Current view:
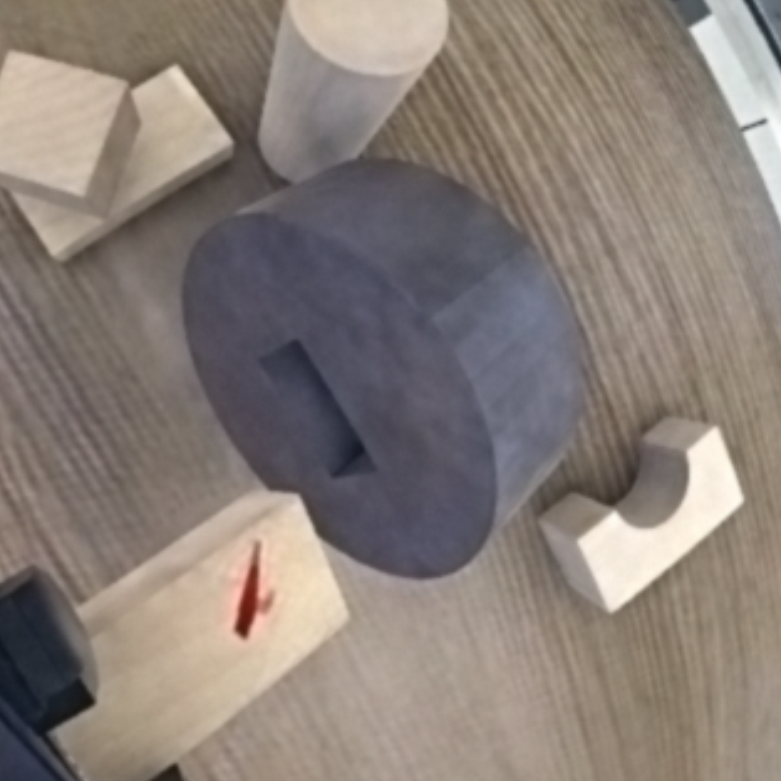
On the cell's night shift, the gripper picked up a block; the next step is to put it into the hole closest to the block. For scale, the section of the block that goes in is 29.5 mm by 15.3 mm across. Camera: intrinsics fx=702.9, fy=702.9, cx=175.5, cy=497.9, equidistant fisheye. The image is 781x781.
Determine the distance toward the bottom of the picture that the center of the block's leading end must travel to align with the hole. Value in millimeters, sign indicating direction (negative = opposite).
-20.9
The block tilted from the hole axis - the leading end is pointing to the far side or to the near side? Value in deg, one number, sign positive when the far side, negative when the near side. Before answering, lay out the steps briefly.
If it were straight, the block would be seen about 66° from end-on
It's seen about 62° from end-on
Its rear end leans 66 - 62 = 4° to the near side, so its leading end points to the far side
Answer: 4
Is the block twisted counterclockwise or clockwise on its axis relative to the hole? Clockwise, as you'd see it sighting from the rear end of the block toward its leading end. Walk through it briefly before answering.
Across its leading end, its midline runs from (276, 488) to (328, 611)
Matched to the hole, that would run from (268, 489) to (336, 613)
So it's rolled about 10° clockwise
Answer: Clockwise
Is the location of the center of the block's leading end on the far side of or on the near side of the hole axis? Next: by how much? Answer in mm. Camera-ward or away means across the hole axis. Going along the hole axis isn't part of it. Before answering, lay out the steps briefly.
Leading end at (303, 552), hole at (316, 412)
Gap along the axis ≈ 23.6 mm
Pushed straight in, it lands at (380, 486)
Its miss has a component of 3.2 px to the near side
Scale that way ≈ 2.45 px/mm
Offset = 3.2 / 2.45 = 1.3 mm
Answer: 1.3 mm to the near side
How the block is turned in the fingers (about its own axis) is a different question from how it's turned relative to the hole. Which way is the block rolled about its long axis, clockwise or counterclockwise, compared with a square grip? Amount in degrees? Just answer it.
11° clockwise
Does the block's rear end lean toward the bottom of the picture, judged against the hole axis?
No
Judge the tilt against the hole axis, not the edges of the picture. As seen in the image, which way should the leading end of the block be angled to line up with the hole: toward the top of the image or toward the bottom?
top
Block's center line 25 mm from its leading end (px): (208, 625)
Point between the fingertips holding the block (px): (75, 727)
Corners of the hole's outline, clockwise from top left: (257, 359), (297, 337), (378, 471), (332, 478)
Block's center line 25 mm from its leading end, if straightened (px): (209, 631)
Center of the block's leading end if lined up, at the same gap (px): (236, 472)
